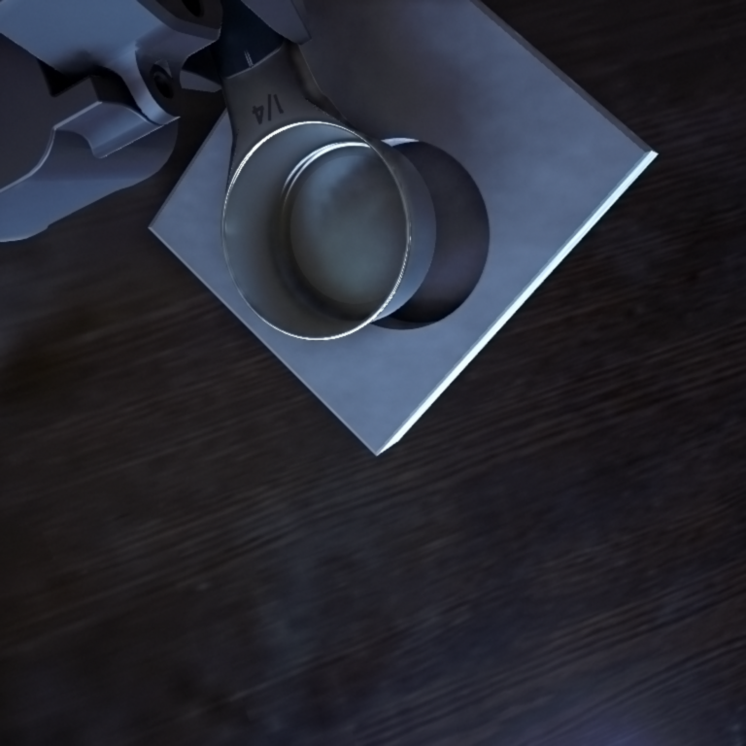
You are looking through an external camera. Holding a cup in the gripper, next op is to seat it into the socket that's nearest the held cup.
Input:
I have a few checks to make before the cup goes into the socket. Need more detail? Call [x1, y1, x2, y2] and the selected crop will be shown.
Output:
[160, 0, 570, 410]
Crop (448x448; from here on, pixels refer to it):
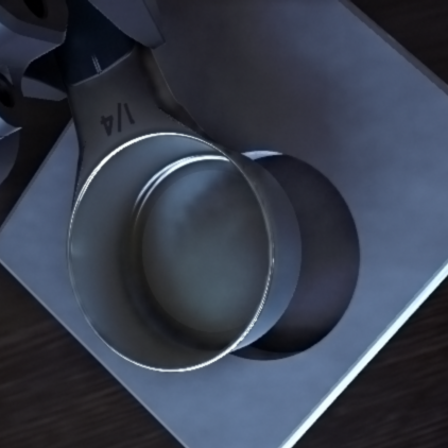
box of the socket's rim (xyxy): [166, 151, 359, 360]
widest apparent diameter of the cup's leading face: 201 px
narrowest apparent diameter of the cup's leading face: 175 px
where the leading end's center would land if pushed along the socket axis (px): (226, 250)
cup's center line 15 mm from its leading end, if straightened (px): (188, 254)
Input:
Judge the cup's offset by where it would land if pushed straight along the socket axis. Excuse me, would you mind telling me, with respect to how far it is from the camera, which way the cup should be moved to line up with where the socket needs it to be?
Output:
Nearer the camera
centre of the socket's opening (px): (259, 257)
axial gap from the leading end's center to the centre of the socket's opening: 10.3 mm
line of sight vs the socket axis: 21°
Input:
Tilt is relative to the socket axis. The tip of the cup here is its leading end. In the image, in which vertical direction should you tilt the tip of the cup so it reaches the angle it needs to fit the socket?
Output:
Up
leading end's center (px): (211, 252)
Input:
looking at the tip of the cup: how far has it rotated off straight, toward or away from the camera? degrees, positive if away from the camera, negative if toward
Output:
-4°
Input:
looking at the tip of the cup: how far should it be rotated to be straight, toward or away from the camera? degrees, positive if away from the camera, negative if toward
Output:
+4°
